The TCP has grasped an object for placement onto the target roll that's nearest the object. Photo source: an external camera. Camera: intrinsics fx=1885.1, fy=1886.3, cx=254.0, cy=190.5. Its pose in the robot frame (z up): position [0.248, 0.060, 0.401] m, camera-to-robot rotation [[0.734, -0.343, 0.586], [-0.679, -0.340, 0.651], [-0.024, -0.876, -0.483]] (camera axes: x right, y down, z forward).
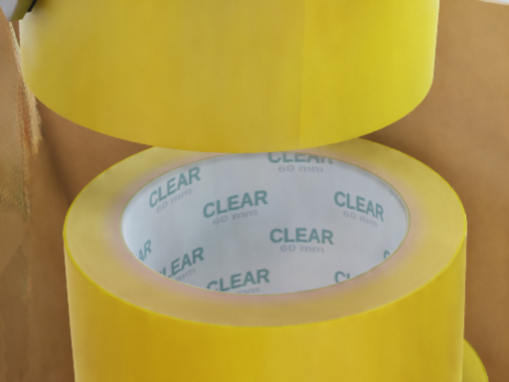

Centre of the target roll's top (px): (264, 218)
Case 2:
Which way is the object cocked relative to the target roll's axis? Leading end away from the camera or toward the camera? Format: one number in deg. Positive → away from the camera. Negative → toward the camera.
-2
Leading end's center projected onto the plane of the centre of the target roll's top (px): (232, 213)
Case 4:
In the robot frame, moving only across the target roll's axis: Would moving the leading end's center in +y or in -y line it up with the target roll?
-y
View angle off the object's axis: 67 degrees
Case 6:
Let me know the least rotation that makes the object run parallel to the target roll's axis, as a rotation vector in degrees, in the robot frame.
[-1, -3, 0]
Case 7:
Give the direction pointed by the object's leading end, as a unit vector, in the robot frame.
[-0.06, 0.01, -1.00]
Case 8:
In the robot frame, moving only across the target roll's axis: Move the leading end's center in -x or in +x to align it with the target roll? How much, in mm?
+x, 4.7 mm
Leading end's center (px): (227, 63)
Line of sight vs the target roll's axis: 60 degrees
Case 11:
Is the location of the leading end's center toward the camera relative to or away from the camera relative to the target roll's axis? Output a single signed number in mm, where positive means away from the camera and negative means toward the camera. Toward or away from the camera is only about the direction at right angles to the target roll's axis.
3.6
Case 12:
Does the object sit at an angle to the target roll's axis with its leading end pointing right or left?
Left
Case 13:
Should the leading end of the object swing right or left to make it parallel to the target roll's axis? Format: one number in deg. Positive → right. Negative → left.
3
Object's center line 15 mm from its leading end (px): (228, 14)
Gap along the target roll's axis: 48.9 mm
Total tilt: 3 degrees
